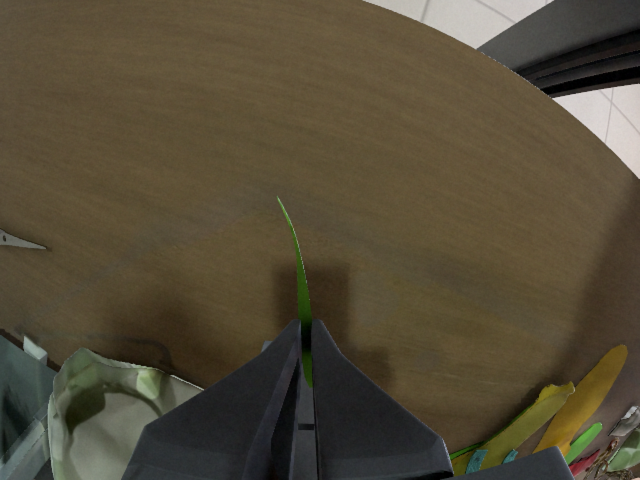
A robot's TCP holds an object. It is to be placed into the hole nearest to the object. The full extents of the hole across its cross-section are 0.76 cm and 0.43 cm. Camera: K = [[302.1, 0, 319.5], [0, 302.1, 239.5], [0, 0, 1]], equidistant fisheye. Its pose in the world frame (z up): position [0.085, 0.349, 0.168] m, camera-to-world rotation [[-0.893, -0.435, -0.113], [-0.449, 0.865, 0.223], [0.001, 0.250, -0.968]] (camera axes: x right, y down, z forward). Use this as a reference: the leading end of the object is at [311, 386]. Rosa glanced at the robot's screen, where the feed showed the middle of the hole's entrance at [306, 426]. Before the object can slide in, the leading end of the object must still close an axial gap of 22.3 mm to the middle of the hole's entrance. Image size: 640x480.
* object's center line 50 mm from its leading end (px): [300, 286]
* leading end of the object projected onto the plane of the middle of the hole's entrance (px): [311, 419]
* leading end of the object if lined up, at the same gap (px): [306, 393]
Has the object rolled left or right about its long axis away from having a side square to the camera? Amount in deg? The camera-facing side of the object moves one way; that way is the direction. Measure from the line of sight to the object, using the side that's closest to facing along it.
Hard to tell from this view: probably between 20 deg left and 9 deg right. A closer look or another angle would help.
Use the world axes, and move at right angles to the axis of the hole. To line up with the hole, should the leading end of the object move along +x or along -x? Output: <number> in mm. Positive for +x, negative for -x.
1.9
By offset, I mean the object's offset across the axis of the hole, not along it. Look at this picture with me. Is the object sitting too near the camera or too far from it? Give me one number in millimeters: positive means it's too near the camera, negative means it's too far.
-5.1 mm
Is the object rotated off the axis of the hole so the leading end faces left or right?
right
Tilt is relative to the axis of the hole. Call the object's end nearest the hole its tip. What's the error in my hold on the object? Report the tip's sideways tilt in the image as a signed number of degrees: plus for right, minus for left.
6°
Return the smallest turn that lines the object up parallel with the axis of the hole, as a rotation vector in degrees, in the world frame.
[5, 2, -5]
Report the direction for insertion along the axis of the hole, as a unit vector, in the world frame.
[-0.42, 0.91, 0.00]
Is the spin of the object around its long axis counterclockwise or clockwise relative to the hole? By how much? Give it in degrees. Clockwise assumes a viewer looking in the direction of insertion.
Can't tell exactly from this view: probably between 6 deg clockwise and 23 deg counterclockwise. A closer look or another angle would help.
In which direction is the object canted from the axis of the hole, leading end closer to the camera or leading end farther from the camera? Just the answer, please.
farther
